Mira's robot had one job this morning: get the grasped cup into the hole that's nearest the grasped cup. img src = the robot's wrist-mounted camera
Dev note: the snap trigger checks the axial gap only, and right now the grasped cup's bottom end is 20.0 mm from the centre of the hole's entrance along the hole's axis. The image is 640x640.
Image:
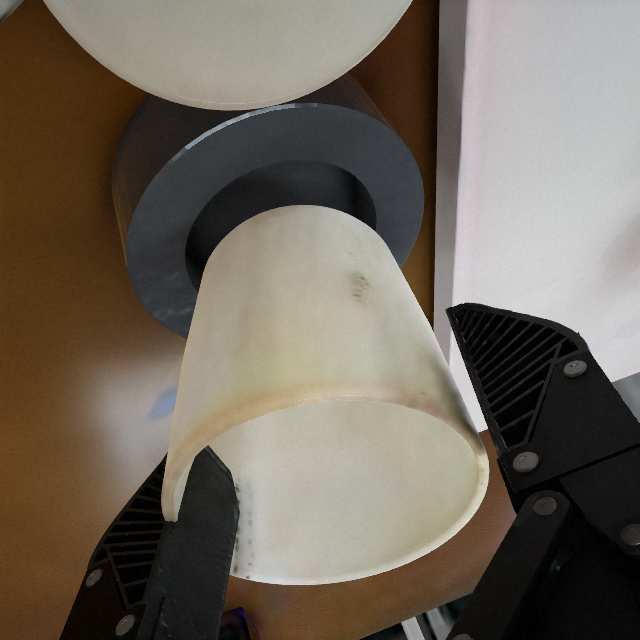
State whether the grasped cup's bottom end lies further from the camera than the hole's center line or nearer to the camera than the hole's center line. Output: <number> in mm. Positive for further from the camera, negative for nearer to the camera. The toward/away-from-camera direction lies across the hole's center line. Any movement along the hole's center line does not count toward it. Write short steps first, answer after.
Leading end at (299, 282), hole at (284, 246)
Gap along the axis ≈ 20.0 mm
Pushed straight in, it lands at (283, 247)
Its miss has a component of 0.3 px further from the camera
Scale that way ≈ 1.97 px/mm
Offset = 0.3 / 1.97 = 0.2 mm
Final answer: +0.2
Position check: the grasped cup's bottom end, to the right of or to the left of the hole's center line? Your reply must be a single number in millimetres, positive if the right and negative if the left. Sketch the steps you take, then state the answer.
Leading end at (299, 282), hole at (284, 246)
Gap along the axis ≈ 20.0 mm
Pushed straight in, it lands at (283, 247)
Its miss has a component of 1.4 px to the left
Scale that way ≈ 2.68 px/mm
Offset = 1.4 / 2.68 = 0.5 mm
Final answer: -0.5
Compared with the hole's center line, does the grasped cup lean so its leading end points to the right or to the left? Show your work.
Leading end at (299, 282)
50 mm back along its center line: (313, 385)
If it were straight, that would be at (348, 392)
The difference has a component of 29.5 px to the left
At about 3.33 px/mm, that's 29.5 / 3.33 = 8.9 mm
Its tail end leans asin(8.9 / 50) = 10° that way, so its leading end points to the right
Final answer: Right
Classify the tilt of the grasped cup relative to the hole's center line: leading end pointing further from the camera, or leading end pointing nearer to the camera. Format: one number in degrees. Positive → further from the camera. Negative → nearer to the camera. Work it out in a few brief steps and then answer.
If it were straight, the grasped cup would be seen about 47° from end-on
It's seen about 38° from end-on
Its tail end leans 47 - 38 = 9° nearer to the camera, so its leading end points further from the camera
Final answer: +9
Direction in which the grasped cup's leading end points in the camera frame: [-0.10, -0.65, 0.75]
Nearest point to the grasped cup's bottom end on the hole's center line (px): (300, 281)
